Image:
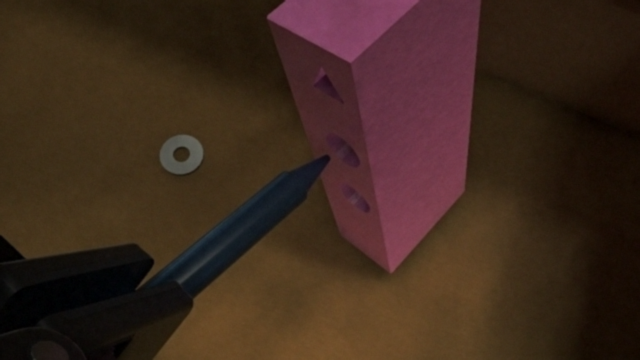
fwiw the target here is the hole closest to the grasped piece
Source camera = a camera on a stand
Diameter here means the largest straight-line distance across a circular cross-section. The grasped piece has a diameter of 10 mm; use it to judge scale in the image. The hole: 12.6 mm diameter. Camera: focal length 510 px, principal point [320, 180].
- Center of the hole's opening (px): [342, 150]
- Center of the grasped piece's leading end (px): [328, 156]
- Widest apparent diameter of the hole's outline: 46 px
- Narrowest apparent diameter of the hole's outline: 16 px
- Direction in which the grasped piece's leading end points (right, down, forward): [0.66, -0.57, 0.49]
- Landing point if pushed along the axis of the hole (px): [335, 150]
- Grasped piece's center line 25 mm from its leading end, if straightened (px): [265, 218]
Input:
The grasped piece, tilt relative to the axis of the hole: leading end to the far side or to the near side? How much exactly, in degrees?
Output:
12.9 degrees to the far side
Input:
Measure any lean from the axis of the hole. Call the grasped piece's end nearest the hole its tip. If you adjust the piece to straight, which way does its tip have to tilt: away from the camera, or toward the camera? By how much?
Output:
Toward the camera, 12.9 degrees
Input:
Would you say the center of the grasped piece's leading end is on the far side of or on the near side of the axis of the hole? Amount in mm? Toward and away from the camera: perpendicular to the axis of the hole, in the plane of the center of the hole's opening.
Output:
4.1 mm to the far side
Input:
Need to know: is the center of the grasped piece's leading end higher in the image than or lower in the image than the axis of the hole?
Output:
Higher
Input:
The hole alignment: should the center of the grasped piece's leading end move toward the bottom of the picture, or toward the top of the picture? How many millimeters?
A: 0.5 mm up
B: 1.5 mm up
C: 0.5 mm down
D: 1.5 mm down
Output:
D
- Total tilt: 13.4 degrees
